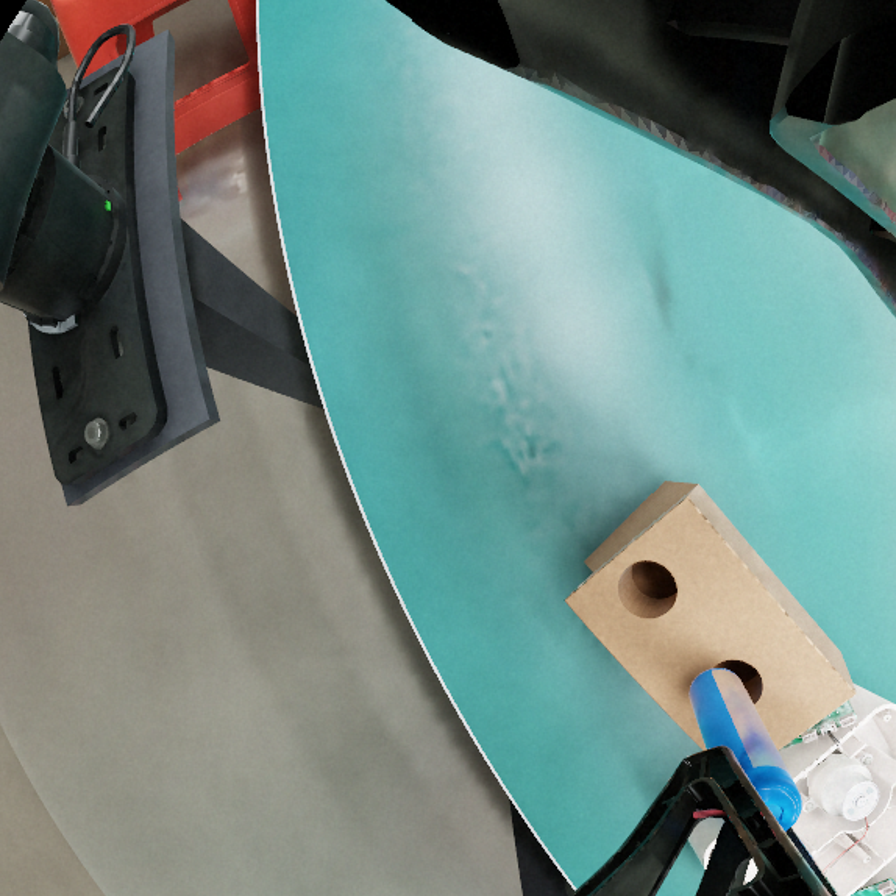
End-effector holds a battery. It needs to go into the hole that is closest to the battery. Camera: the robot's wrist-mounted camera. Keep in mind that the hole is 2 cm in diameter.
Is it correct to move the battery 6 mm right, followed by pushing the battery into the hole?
Not yet. Swing the battery's back end 15° left and 3° towards the camera, pivoting on its leading end. Then make that move, and guide it straight in.
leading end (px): [715, 690]
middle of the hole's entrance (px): [733, 686]
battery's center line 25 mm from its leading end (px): [732, 729]
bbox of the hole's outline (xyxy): [704, 659, 762, 711]
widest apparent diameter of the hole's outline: 58 px
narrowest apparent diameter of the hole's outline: 52 px
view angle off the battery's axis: 31°
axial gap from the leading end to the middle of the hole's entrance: 5 mm
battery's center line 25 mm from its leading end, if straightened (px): [710, 725]
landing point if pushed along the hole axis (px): [716, 684]
